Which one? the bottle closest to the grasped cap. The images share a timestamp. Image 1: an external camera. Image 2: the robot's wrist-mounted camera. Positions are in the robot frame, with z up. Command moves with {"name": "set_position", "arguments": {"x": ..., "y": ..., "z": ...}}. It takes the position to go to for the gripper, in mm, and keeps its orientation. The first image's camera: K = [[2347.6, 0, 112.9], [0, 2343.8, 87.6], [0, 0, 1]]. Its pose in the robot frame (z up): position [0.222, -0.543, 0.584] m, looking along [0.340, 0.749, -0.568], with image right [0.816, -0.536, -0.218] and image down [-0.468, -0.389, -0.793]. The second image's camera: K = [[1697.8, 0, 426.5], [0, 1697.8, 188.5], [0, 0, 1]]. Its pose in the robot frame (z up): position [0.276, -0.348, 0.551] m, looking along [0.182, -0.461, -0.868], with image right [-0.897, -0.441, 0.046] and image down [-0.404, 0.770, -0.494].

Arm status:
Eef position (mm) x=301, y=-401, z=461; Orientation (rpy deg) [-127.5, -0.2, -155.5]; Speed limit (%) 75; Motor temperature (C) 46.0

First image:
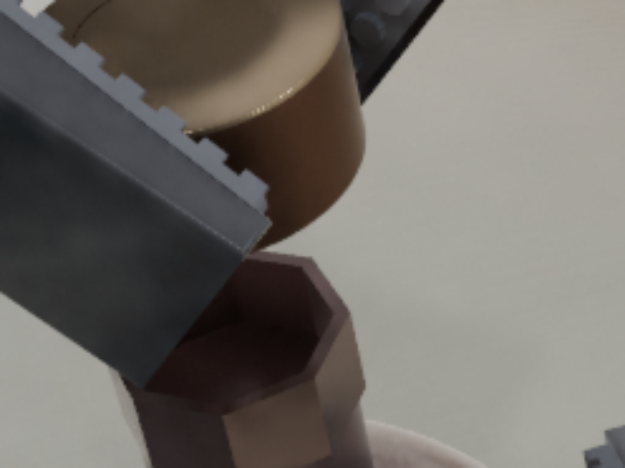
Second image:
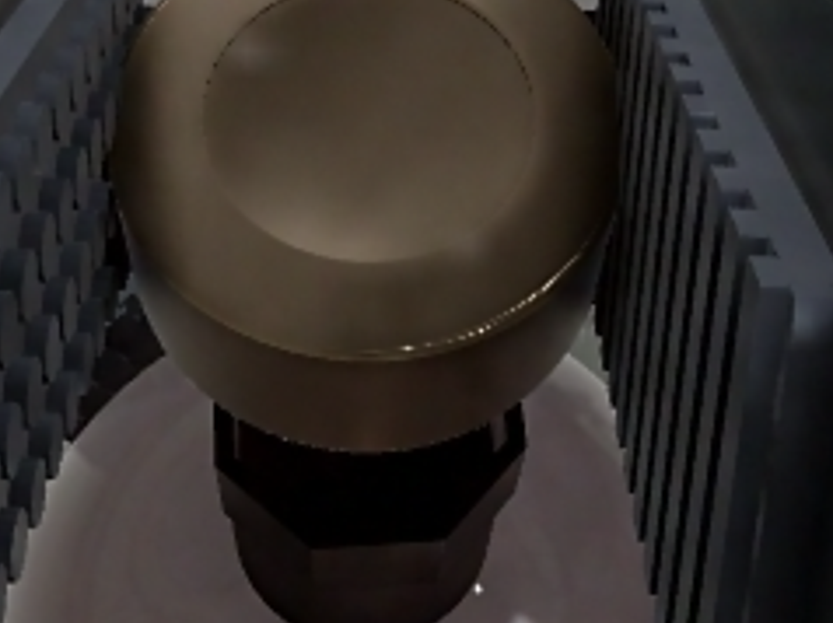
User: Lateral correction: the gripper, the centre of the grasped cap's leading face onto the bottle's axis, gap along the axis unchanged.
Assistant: {"name": "set_position", "arguments": {"x": 300, "y": -399, "z": 461}}
